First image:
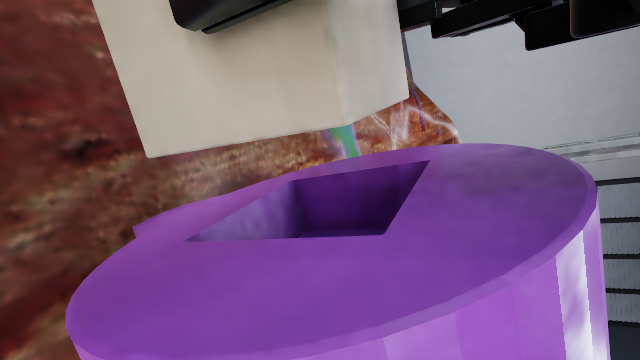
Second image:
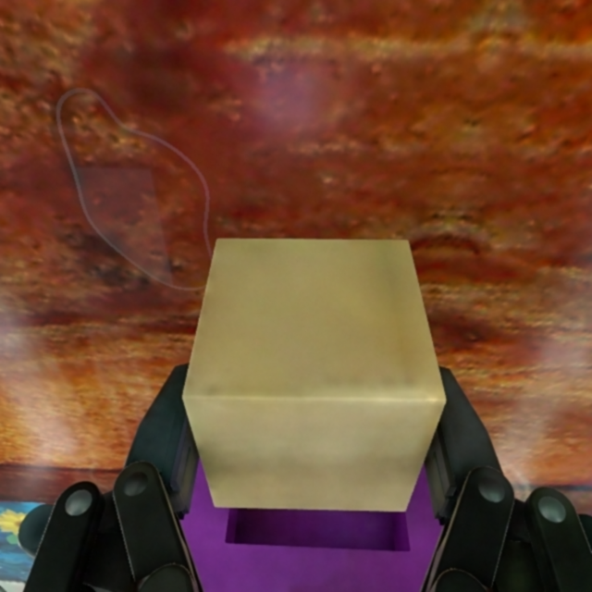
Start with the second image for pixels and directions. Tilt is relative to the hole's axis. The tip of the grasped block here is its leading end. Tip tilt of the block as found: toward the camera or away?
As found, the tip is tilted 3° away from the camera.

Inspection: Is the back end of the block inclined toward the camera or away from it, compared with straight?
The back end is inclined 3° toward the camera.

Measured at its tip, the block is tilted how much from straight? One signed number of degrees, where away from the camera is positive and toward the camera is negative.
+3°

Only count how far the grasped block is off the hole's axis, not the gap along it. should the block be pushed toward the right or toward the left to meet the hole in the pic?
toward the right

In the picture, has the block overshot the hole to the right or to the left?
It has overshot to the left.

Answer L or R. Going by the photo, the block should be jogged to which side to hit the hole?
R
